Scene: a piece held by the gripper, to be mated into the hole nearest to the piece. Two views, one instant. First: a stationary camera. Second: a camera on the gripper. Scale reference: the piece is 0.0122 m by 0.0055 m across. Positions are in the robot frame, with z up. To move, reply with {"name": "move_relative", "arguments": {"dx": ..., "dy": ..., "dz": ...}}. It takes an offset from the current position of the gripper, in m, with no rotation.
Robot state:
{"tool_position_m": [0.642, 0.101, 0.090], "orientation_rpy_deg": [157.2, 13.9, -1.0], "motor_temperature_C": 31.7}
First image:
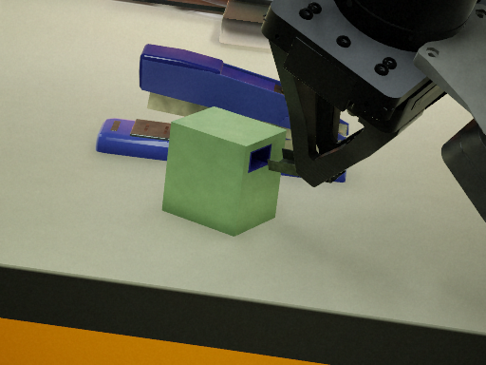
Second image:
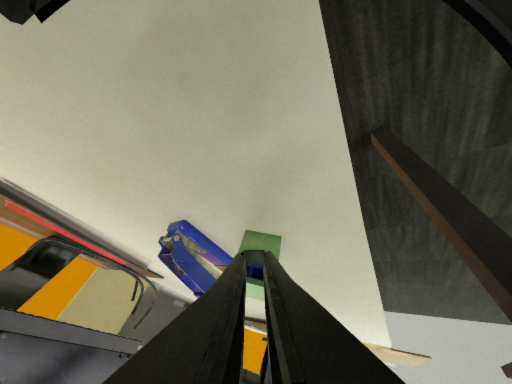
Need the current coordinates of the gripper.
[0.642, 0.101, 0.090]
